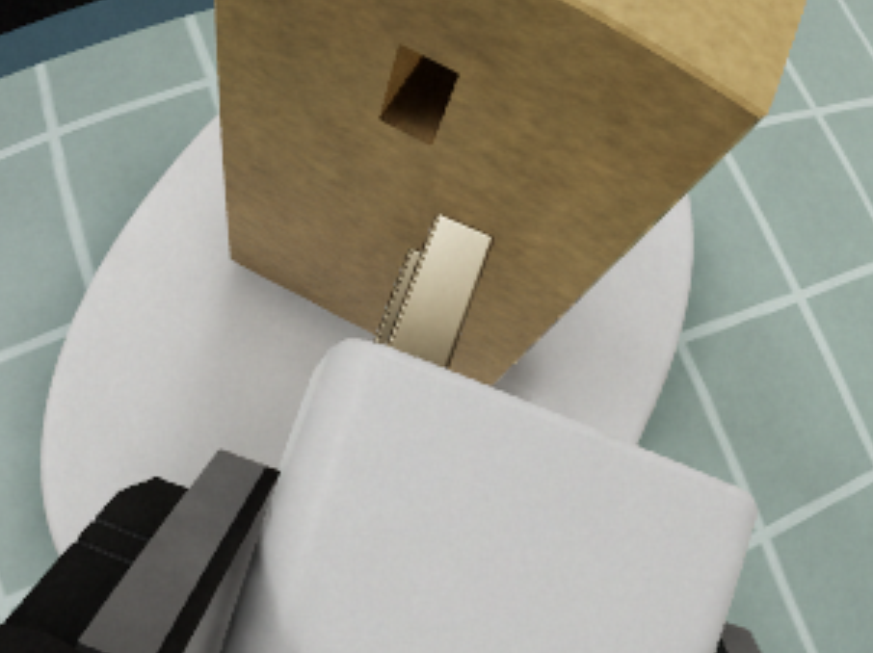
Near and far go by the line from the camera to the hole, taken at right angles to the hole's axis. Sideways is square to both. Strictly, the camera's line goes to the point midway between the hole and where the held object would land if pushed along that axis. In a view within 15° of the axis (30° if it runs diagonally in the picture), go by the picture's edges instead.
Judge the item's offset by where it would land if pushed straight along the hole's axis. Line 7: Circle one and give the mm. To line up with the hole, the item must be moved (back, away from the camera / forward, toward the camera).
Forward, toward the camera, 0.9 mm
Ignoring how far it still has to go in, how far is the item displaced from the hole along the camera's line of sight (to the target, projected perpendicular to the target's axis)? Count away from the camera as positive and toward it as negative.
+0.9 mm
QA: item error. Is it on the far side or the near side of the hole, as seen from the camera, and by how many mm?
Far side, 0.9 mm
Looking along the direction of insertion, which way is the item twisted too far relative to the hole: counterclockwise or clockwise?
clockwise
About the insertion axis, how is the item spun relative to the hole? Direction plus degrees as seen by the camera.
CW 6°
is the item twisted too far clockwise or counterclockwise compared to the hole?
clockwise
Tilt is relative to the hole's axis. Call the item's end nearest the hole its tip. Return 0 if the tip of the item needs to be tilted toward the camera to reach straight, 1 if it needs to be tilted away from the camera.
1
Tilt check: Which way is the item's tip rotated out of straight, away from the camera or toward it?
The tip is rotated 7° toward the camera.
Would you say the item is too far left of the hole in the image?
No
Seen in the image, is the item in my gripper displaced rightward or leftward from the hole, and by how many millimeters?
Rightward, 11.1 mm
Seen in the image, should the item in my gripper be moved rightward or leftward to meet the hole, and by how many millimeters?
Leftward, 11.1 mm
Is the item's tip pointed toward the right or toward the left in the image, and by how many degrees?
Toward the left, 9°
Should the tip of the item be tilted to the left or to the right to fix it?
The tip should be tilted to the right.
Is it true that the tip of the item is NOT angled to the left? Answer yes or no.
no
